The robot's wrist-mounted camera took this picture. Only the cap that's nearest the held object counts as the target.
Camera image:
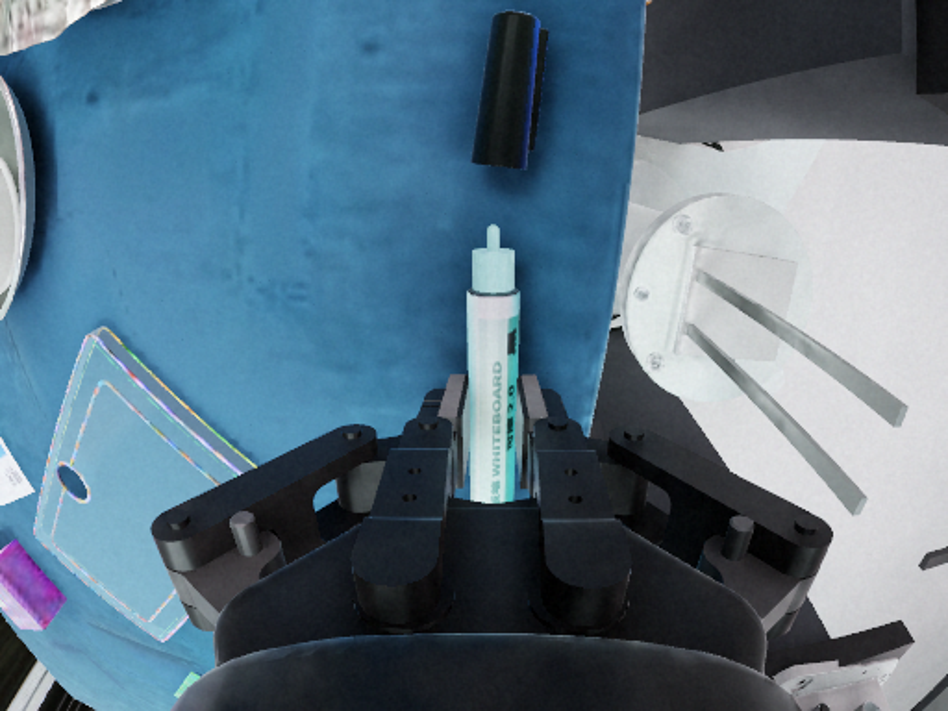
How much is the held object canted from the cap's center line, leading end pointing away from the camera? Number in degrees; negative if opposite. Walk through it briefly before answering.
If it were straight, the held object would be seen about 97° from end-on
It's seen about 96° from end-on
Its tail end leans 97 - 96 = 1° towards the camera, so its leading end points away from the camera
Answer: 1
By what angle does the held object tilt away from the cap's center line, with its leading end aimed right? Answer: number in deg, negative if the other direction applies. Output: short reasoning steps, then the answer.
Leading end at (493, 224)
50 mm back along its center line: (493, 381)
If it were straight, that would be at (474, 379)
The difference has a component of 19.0 px right
At about 3.09 px/mm, that's 19.0 / 3.09 = 6.1 mm
Its tail end leans asin(6.1 / 50) = 7° that way, so its leading end points left
Answer: -7
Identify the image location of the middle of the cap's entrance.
(498, 166)
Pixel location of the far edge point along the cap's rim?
(498, 166)
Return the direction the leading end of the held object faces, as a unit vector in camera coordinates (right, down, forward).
[-0.01, -0.93, -0.36]
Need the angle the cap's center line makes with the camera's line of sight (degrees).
90
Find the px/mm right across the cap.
3.4
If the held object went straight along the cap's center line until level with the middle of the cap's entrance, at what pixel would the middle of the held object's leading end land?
(500, 166)
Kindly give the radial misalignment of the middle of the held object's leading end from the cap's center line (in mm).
2.2
